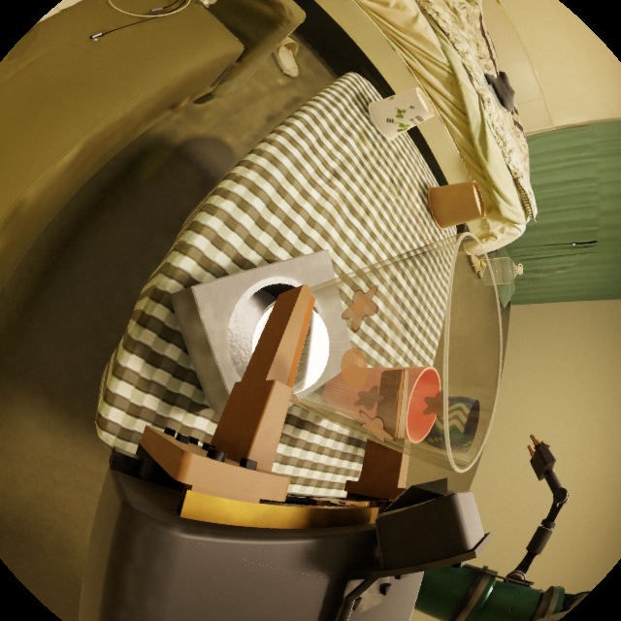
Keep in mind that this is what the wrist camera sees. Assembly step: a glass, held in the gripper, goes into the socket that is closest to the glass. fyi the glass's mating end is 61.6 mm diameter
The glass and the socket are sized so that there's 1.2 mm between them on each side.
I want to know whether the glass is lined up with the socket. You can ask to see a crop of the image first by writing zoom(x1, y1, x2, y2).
zoom(120, 130, 490, 500)
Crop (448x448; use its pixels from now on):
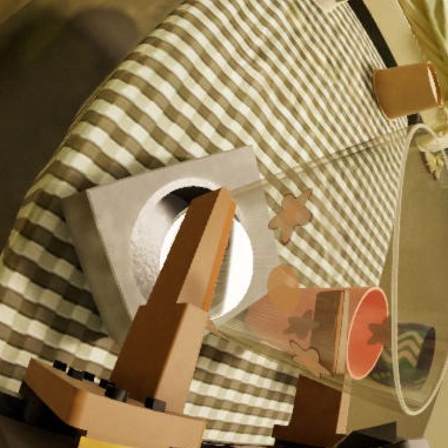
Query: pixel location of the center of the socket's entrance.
(197, 250)
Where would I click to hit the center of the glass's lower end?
(208, 263)
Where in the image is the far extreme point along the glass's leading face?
(251, 267)
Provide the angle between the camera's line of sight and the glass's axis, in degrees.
37.4 deg
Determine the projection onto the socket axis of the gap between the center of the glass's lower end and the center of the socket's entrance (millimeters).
17.0 mm
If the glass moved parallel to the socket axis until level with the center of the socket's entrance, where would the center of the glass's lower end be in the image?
(187, 260)
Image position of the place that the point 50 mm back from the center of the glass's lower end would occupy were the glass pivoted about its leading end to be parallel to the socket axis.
(299, 274)
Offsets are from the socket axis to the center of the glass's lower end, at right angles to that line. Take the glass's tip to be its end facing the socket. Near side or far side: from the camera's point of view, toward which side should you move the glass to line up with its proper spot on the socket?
Far side
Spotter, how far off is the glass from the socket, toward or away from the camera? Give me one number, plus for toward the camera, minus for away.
+5.0 mm
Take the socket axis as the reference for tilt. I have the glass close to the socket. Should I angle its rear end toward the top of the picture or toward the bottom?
Bottom
